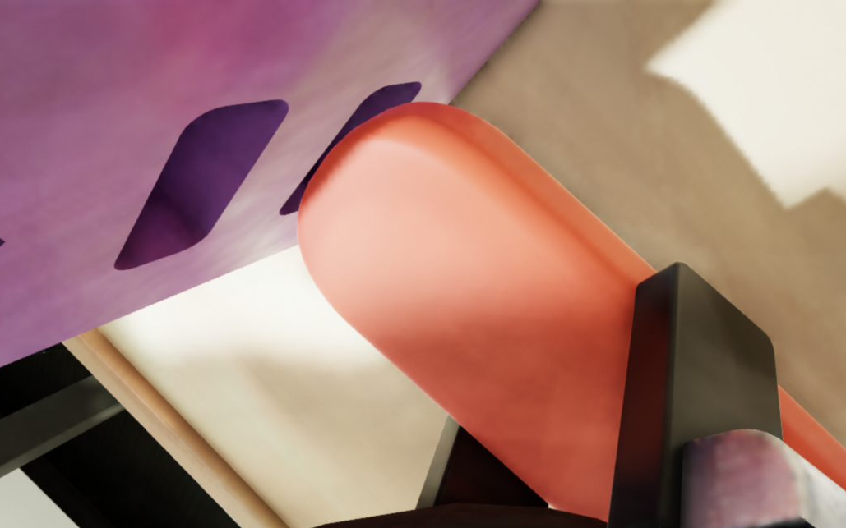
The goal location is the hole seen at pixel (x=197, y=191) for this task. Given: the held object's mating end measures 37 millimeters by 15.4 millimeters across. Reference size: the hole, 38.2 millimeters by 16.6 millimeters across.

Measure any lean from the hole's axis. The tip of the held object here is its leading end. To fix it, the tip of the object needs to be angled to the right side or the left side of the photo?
It needs to be angled to the right side.
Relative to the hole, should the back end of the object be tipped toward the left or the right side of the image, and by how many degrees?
Toward the left side, 11 degrees
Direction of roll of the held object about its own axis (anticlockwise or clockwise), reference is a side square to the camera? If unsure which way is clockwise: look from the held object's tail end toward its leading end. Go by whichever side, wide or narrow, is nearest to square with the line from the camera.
Anticlockwise
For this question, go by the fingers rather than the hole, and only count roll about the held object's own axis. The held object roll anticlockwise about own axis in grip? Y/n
No
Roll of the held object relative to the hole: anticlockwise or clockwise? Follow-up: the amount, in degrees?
Clockwise, 5 degrees
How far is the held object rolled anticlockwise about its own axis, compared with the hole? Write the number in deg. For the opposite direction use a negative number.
-5
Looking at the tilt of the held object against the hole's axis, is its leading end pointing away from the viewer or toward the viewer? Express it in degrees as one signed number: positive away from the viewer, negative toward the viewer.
-5
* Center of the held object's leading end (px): (334, 156)
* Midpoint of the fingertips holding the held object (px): (593, 364)
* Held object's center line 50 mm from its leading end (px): (577, 374)
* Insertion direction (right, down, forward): [-0.60, -0.79, -0.10]
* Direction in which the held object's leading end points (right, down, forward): [-0.73, -0.65, -0.22]
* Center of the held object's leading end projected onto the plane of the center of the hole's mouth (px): (300, 111)
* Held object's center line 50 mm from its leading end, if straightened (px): (541, 422)
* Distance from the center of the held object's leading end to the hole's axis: 18.9 mm
